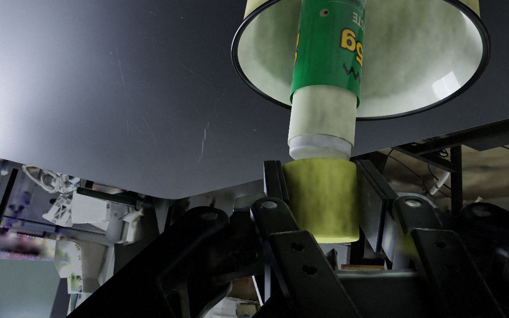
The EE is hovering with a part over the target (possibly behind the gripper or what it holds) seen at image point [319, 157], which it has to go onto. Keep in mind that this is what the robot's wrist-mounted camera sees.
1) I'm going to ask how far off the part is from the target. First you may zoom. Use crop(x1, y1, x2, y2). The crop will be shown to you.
crop(250, 140, 400, 290)
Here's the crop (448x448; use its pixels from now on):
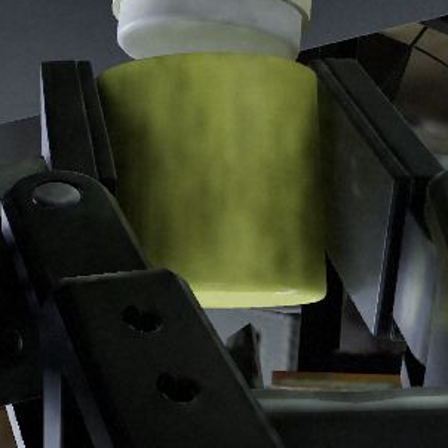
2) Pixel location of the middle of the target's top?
[206, 51]
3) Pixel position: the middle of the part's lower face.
[203, 81]
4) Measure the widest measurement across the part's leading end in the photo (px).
221
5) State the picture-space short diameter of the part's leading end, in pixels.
55
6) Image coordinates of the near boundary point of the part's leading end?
[207, 51]
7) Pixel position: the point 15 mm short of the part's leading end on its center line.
[207, 189]
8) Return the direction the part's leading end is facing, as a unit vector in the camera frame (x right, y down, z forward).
[0.01, -0.96, 0.27]
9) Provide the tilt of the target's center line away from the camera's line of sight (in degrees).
71
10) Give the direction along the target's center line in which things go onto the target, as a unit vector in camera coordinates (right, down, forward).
[0.14, -0.94, 0.30]
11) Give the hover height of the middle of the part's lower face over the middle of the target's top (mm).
3.5
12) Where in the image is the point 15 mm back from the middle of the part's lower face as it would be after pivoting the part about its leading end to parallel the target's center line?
[193, 187]
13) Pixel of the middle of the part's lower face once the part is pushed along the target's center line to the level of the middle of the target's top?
[206, 57]
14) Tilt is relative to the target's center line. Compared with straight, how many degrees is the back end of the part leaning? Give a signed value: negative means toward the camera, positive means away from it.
+3°
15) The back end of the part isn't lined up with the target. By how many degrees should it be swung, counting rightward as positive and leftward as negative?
-7°
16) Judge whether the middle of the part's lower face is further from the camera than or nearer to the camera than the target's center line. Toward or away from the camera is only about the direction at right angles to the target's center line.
Further
